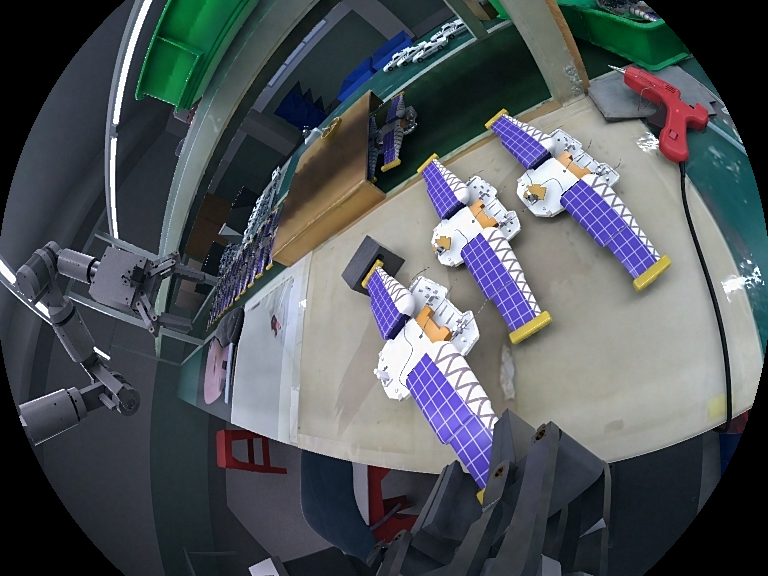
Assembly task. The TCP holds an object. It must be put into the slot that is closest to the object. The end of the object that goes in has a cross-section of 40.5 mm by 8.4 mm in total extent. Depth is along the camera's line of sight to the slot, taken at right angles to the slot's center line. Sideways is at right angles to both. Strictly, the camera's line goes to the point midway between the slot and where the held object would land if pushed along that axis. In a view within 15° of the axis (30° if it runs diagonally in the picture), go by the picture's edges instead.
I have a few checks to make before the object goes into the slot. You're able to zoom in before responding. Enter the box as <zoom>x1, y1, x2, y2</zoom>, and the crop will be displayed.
<zoom>330, 230, 440, 340</zoom>
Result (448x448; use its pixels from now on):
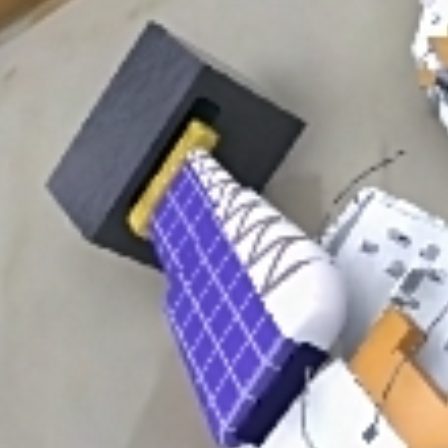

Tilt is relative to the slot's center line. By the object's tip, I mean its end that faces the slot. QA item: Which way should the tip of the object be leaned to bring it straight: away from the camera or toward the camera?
The tip should be leaned 13° toward the camera.

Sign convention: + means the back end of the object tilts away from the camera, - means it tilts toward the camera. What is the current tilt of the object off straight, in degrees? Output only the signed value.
-13

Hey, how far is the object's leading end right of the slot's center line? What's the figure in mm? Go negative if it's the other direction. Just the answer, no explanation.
-5.4

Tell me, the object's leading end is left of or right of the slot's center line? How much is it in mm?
Left, 5.4 mm

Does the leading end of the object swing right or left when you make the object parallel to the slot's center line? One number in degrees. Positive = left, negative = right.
5

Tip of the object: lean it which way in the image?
Left

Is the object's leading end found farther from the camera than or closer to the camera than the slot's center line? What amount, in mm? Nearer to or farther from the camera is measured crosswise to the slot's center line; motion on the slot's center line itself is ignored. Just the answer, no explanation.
Farther, 2.0 mm
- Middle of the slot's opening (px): (174,156)
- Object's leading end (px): (168,174)
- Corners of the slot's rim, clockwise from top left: (198,93), (223,107), (151,216), (125,205)
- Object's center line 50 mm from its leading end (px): (211,239)
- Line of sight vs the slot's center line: 38 deg
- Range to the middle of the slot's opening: 35.5 cm
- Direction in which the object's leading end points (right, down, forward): [-0.29, -0.43, 0.86]
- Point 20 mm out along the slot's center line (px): (202,184)
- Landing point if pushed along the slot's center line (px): (166,171)
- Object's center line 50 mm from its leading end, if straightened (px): (243,250)
